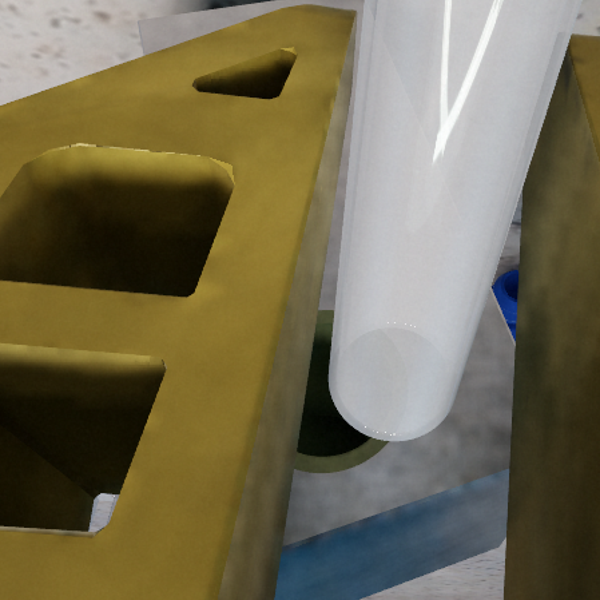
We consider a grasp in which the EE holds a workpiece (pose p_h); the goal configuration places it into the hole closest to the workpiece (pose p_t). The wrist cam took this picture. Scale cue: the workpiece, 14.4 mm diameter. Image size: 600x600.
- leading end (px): [393, 379]
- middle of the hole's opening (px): [325, 386]
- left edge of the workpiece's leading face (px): [328, 371]
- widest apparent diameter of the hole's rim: 139 px
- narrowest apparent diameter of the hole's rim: 132 px
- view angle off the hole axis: 22°
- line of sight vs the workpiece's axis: 28°
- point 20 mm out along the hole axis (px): [329, 313]
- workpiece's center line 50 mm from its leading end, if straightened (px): [455, 75]
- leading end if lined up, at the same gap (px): [328, 336]
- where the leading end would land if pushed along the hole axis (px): [383, 425]

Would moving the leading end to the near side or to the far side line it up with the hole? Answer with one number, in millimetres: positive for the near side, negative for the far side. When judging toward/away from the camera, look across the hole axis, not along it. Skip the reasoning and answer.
-4.2

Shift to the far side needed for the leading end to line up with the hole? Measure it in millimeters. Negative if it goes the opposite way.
+4.2

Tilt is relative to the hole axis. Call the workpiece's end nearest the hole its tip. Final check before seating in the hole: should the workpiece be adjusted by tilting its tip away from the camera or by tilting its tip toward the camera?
It should be adjusted by tilting its tip 5° away from the camera.

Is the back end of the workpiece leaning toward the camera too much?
No
